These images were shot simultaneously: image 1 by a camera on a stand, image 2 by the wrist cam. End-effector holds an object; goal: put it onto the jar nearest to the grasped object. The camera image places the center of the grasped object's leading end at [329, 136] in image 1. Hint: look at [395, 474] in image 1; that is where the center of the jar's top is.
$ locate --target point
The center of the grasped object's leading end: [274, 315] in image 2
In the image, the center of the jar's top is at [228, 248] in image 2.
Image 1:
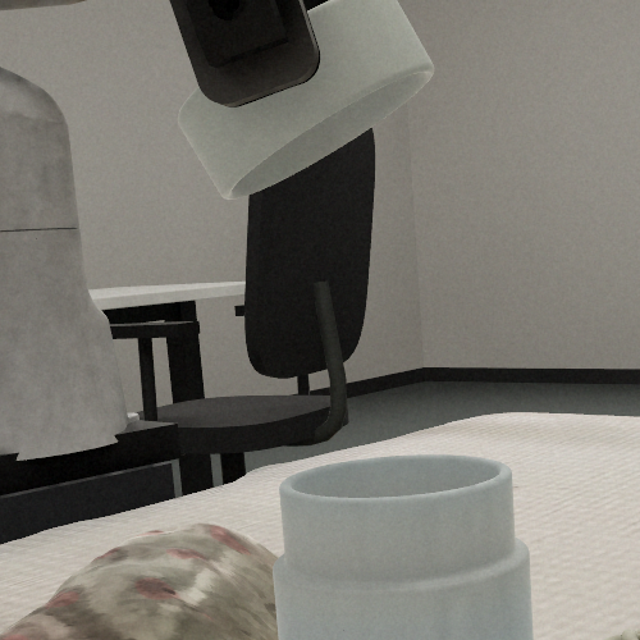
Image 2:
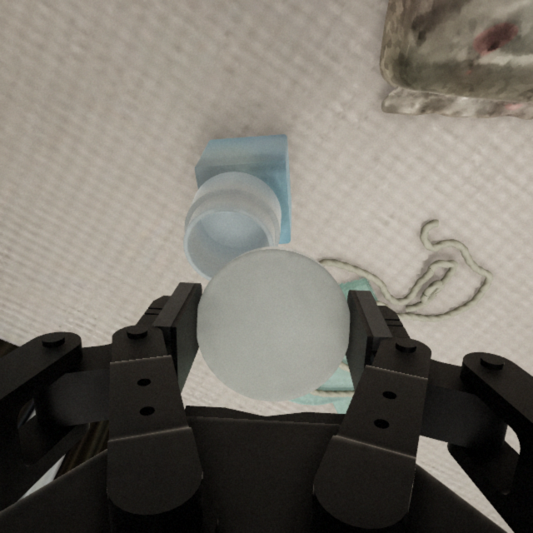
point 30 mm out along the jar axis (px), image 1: [384, 319]
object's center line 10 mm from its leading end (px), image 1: [304, 92]
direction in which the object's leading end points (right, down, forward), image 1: [0.51, 0.85, 0.14]
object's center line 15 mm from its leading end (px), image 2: [272, 325]
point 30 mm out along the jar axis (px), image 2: [220, 283]
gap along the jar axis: 65.9 mm
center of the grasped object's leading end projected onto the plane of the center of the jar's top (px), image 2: [279, 230]
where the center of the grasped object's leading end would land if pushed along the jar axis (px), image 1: [353, 455]
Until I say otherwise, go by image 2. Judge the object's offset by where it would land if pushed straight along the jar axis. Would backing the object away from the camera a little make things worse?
No
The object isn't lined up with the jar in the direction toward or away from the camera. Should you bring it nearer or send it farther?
Farther
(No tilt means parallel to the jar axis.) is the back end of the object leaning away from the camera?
no
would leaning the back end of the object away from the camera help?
yes
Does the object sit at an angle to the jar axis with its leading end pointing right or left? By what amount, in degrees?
right, 4°
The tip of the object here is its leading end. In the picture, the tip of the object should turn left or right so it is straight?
left
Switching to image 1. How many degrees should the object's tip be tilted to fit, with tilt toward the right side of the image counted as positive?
-27°
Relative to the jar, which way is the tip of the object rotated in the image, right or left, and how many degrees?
Right, 27 degrees
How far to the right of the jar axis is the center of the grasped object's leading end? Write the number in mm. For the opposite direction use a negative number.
-8.1
